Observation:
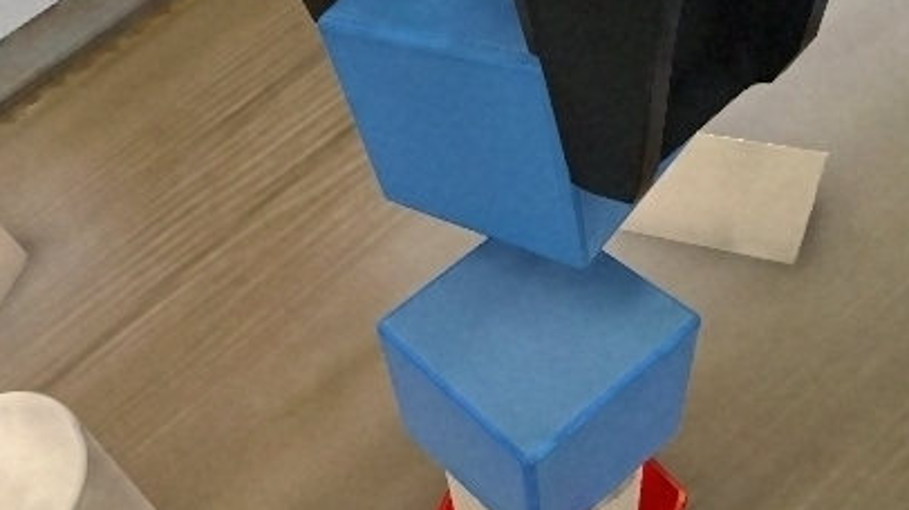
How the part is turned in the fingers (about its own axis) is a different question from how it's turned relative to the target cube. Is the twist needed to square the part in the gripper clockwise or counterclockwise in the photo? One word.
clockwise
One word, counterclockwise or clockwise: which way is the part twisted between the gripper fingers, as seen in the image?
counterclockwise
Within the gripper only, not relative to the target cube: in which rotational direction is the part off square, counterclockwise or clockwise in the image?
Counterclockwise
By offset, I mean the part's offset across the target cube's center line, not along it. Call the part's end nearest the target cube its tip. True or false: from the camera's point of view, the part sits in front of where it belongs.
False
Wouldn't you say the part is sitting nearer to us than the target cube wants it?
No
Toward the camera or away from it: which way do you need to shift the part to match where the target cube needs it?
Toward
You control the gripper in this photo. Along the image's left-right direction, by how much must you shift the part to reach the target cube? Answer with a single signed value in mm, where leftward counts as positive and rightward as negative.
+2.7 mm
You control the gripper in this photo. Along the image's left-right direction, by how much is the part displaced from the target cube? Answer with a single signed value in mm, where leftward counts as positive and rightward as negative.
-2.7 mm
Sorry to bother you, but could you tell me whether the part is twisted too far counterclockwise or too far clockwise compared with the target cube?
Counterclockwise
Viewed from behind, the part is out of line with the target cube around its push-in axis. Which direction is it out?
Counterclockwise
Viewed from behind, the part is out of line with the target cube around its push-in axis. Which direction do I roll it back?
Clockwise
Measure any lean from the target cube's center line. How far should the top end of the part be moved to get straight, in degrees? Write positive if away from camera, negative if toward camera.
-3°
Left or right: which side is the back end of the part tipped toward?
Left
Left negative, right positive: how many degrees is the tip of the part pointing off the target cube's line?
7°
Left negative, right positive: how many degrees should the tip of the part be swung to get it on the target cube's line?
-7°
